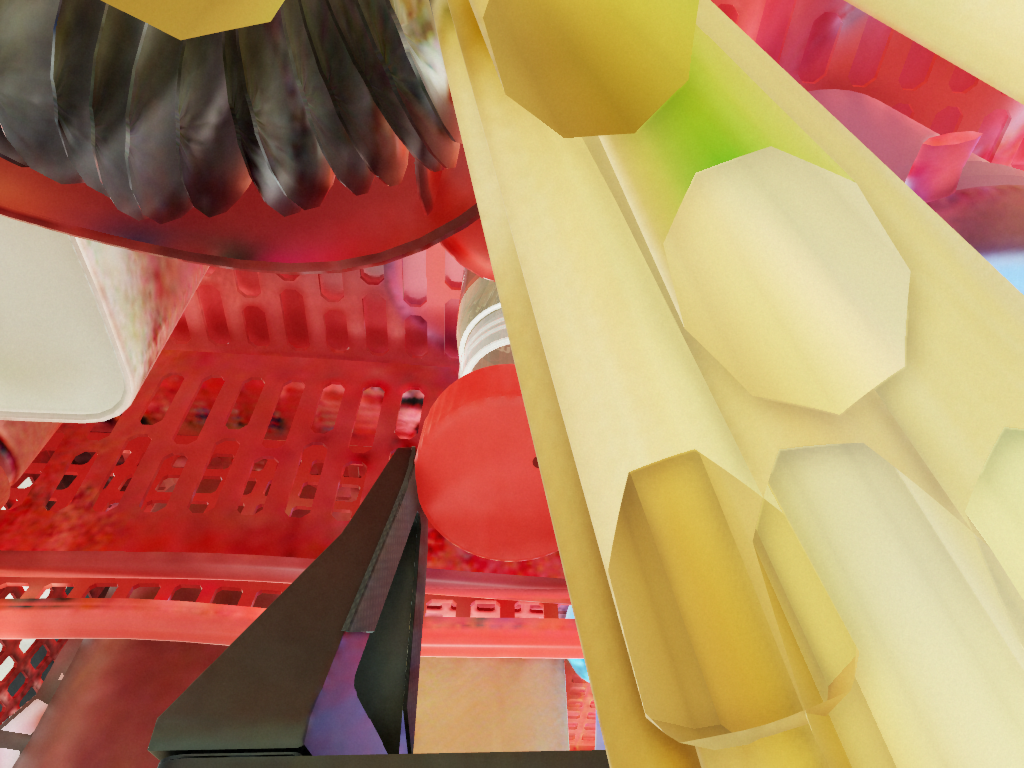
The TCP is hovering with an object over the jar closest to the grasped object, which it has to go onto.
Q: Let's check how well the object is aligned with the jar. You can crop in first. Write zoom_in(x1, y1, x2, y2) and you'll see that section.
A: zoom_in(330, 200, 650, 520)
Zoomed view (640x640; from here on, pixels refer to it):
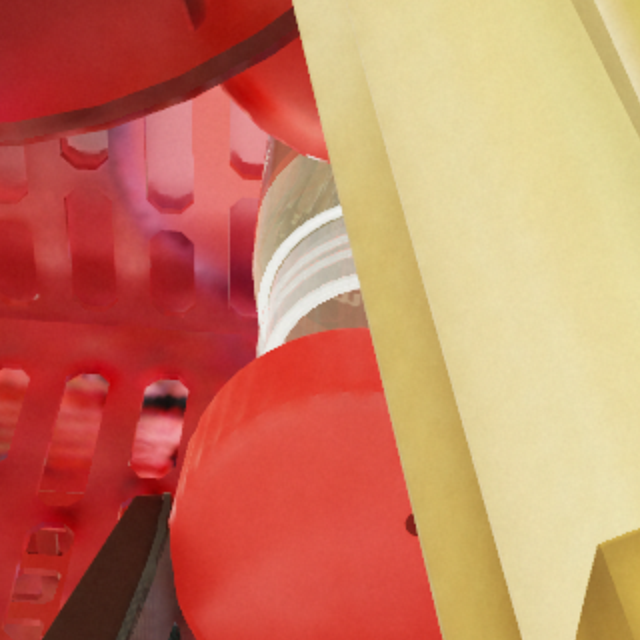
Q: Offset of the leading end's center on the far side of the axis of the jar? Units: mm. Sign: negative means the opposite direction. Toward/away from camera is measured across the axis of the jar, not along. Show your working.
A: Leading end at (363, 496), jar at (392, 384)
Gap along the axis ≈ 21.7 mm
Pushed straight on, it lands at (365, 382)
Its miss has a component of 1.5 px closer to the camera
Scale that way ≈ 6.04 px/mm
Offset = 1.5 / 6.04 = 0.2 mm
=> -0.2
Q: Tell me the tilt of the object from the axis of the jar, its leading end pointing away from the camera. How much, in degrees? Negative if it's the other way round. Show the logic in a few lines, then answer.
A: If it were straight, the object would be seen about 43° from end-on
It's seen about 27° from end-on
Its back end leans 43 - 27 = 16° closer to the camera, so its leading end points farther from the camera
=> 16
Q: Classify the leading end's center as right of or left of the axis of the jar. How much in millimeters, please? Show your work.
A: Leading end at (363, 496), jar at (392, 384)
Gap along the axis ≈ 21.7 mm
Pushed straight on, it lands at (365, 382)
Its miss has a component of 26.6 px left
Scale that way ≈ 7.7 px/mm
Offset = 26.6 / 7.7 = 3.5 mm
=> 3.5 mm left
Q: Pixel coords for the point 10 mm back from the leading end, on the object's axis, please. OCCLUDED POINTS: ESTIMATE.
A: (361, 537)
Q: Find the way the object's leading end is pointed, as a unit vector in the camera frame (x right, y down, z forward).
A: [0.03, -0.37, 0.93]
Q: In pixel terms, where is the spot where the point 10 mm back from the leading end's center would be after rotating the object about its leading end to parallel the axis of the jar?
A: (362, 557)
